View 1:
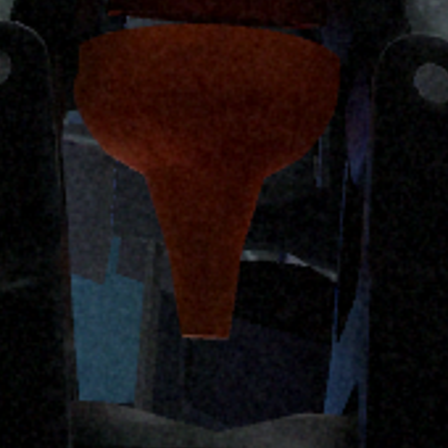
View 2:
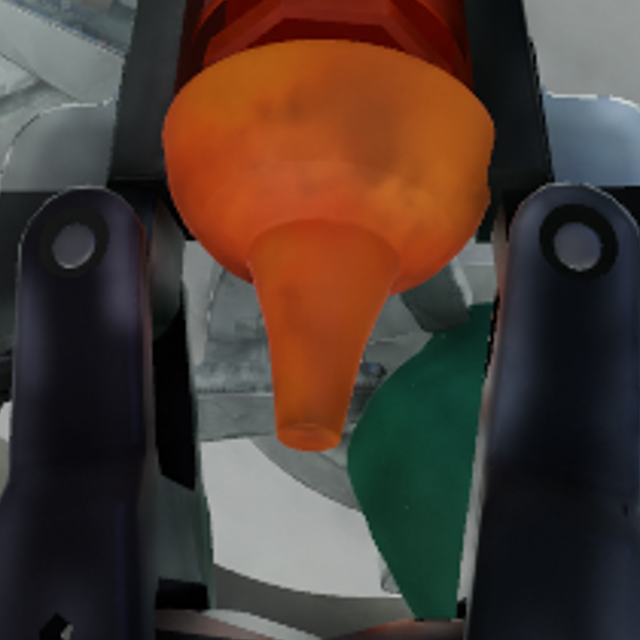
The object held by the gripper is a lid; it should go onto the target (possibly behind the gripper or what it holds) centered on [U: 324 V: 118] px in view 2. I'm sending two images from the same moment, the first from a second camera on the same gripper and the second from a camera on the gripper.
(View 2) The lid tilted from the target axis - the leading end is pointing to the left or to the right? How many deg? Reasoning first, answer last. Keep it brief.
Leading end at [328, 150]
20 mm back along its center line: [326, 333]
If it were straight, that would be at [322, 293]
The difference has a component of 5.8 px to the right
At about 11.34 px/mm, that's 5.8 / 11.34 = 0.5 mm
Its tail end leans asin(0.5 / 20) = 1° that way, so its leading end points to the left
Answer: Left, 1 degree
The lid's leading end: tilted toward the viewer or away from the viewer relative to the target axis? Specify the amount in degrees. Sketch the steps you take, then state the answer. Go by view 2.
Leading end at [328, 150]
20 mm back along its center line: [326, 333]
If it were straight, that would be at [322, 293]
The difference has a component of 45.4 px away from the viewer
At about 8.4 px/mm, that's 45.4 / 8.4 = 5.4 mm
Its tail end leans asin(5.4 / 20) = 16° that way, so its leading end points toward the viewer
Answer: Toward, 16 degrees
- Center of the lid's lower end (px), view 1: [206, 63]
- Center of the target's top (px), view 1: [212, 20]
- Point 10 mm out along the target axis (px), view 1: [208, 102]
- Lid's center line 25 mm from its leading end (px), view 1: [195, 292]
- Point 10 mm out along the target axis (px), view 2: [321, 176]
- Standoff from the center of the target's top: 5.4 mm
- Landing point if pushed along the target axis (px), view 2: [330, 120]
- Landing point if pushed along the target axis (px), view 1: [208, 19]
